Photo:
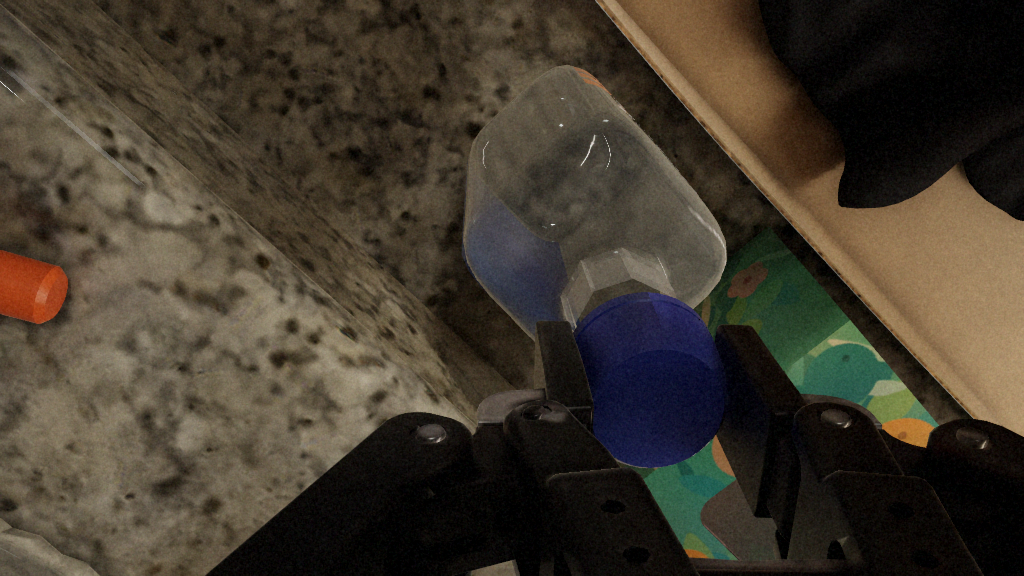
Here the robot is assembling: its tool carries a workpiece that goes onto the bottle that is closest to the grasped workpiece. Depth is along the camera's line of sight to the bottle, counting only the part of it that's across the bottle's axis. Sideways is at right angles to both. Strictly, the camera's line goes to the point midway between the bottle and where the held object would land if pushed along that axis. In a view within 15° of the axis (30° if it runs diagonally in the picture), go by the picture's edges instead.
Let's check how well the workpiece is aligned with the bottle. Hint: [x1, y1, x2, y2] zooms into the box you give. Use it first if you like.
[500, 190, 770, 460]
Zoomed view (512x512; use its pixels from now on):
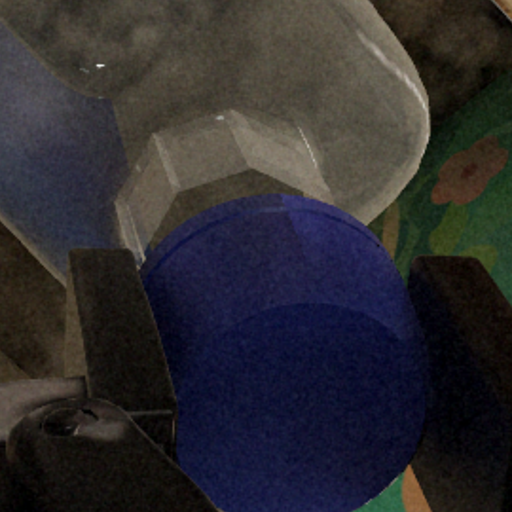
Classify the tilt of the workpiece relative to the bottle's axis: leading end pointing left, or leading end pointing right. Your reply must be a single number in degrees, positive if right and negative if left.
0.1
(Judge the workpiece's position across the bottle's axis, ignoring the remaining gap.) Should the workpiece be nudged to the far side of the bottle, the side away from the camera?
No
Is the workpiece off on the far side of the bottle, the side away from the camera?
Yes
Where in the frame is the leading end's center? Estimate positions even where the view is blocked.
(261, 322)
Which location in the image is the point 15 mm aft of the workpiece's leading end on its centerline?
(287, 386)
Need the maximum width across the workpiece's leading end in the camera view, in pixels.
287
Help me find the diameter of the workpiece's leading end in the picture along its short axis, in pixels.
250
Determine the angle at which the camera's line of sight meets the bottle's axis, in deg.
25.8
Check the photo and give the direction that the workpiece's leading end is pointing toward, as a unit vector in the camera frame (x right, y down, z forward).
[-0.03, -0.35, 0.94]
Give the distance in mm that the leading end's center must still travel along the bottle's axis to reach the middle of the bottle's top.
8.9 mm
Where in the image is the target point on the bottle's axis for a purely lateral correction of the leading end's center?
(253, 294)
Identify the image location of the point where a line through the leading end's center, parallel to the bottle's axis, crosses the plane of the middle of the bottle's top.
(247, 289)
